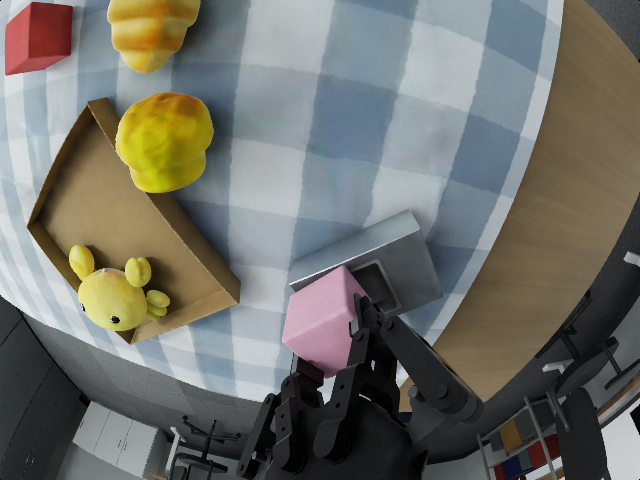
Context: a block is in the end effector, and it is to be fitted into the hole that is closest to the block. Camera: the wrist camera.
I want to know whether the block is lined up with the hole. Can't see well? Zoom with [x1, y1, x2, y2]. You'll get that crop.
[200, 190, 420, 410]
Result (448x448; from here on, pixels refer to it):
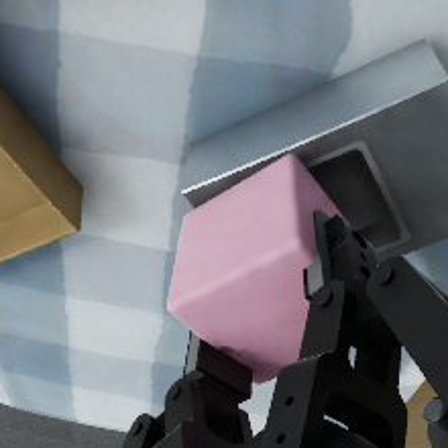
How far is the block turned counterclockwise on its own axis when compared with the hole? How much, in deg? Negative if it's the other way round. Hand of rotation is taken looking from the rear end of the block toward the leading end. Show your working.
Across its leading end, its midline runs from (222, 255) to (329, 196)
Matched to the hole, that would run from (217, 250) to (333, 202)
So it's rolled about 8° counterclockwise
Final answer: 8
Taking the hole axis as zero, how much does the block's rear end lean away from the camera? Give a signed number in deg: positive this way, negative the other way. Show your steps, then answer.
Leading end at (273, 227)
30 mm back along its center line: (275, 282)
If it were straight, that would be at (274, 288)
The difference has a component of 5.8 px toward the camera
At about 1.92 px/mm, that's 5.8 / 1.92 = 3.0 mm
Its rear end leans asin(3.0 / 30) = 6° that way, so its leading end points away from the camera
Final answer: -6
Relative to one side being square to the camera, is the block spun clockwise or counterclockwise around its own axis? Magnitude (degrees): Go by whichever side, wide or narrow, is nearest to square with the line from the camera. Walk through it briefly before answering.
Across its leading end, its midline runs from (222, 255) to (329, 196)
Square to the camera, that would run from (208, 229) to (338, 225)
So it's rolled about 33° counterclockwise
Final answer: 33 degrees counterclockwise
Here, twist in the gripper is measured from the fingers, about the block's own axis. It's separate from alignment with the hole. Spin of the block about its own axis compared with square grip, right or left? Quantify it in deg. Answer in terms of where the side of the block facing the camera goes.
10 degrees right
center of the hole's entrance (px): (321, 220)
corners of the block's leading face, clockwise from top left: (182, 214), (292, 149), (362, 238), (258, 291)
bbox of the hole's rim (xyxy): [230, 146, 404, 279]
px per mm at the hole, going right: 2.6
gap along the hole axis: 3.7 mm
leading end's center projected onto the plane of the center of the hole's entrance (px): (273, 220)
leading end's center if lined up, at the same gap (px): (322, 226)
